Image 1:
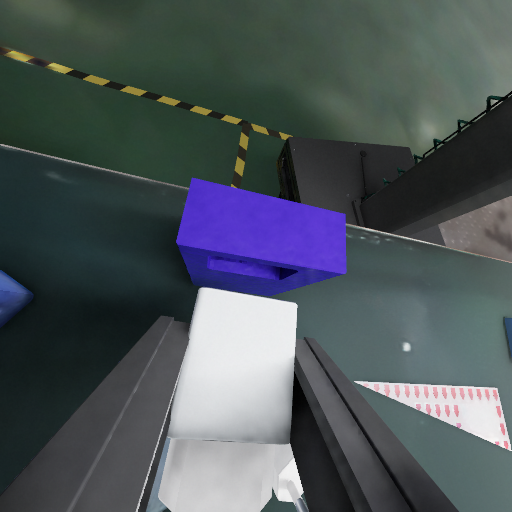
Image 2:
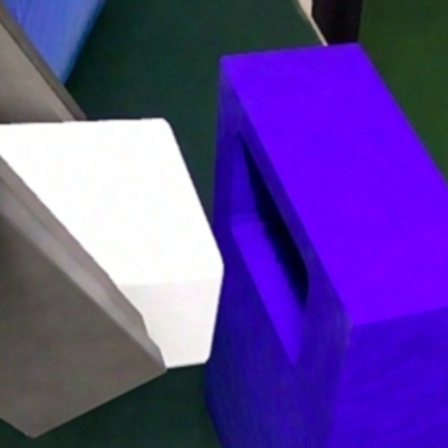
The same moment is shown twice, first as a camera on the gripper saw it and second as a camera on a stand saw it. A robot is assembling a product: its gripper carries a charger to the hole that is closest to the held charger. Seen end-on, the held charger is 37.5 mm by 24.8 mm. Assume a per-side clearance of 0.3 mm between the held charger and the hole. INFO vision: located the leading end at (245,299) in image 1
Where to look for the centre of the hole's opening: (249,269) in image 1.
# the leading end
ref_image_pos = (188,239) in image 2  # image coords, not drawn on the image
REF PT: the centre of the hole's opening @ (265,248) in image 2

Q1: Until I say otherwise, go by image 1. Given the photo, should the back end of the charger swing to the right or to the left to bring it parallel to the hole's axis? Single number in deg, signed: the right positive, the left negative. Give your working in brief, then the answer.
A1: Leading end at (245,299)
50 mm back along its center line: (222,453)
If it were straight, that would be at (226,447)
The difference has a component of 2.8 px to the left
At about 3.01 px/mm, that's 2.8 / 3.01 = 0.9 mm
Its back end leans asin(0.9 / 50) = 1° that way, so its leading end points to the right
Answer: 1
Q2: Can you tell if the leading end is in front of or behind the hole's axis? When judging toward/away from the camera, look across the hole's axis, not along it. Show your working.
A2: Image 1: leading end at (245,299), hole at (249,269)
Image 2: leading end at (188,239), hole at (265,248)
Let g be the gap along the axis, d the offset away from image 1's camera, and s the offset to the right in image 1
s ≈ -0.2 mm
In image 1 it looks 12.5 mm out along the axis: 0.97 g + 0.23 d = 12.5
In image 2 it looks -3.7 mm across the axis (down is positive): 0.79 d + 0.61 s = -3.7
Solving: g = 14.0 mm, d = -4.5 mm
Answer: In front
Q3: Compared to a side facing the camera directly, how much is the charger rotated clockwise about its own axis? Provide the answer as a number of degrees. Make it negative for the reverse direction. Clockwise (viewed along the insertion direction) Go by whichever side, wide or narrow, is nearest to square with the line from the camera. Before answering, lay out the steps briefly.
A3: Across its leading end, its midline runs from (199,291) to (288,306)
Square to the camera, that would run from (200,293) to (290,305)
So it's rolled about 9° clockwise
Answer: 9
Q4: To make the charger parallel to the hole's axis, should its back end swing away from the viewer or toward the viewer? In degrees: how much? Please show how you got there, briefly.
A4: Leading end at (245,299)
50 mm back along its center line: (222,453)
If it were straight, that would be at (226,447)
The difference has a component of 7.4 px toward the viewer
At about 1.83 px/mm, that's 7.4 / 1.83 = 4.0 mm
Its back end leans asin(4.0 / 50) = 5° that way, so its leading end points away from the viewer
Answer: Away, 5°
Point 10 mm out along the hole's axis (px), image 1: (247,291)
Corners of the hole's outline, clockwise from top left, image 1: (207,254), (300,270), (280,280), (207,268)
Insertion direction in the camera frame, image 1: [0.11, -0.95, 0.30]
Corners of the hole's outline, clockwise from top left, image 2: (236,123), (310,274), (295,373), (229,226)
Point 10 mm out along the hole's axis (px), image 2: (211,257)
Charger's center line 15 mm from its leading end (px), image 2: (98,247)
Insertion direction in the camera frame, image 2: [0.90, -0.21, 0.39]
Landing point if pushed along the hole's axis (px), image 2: (265,226)
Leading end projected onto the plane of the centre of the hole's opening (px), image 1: (249,267)
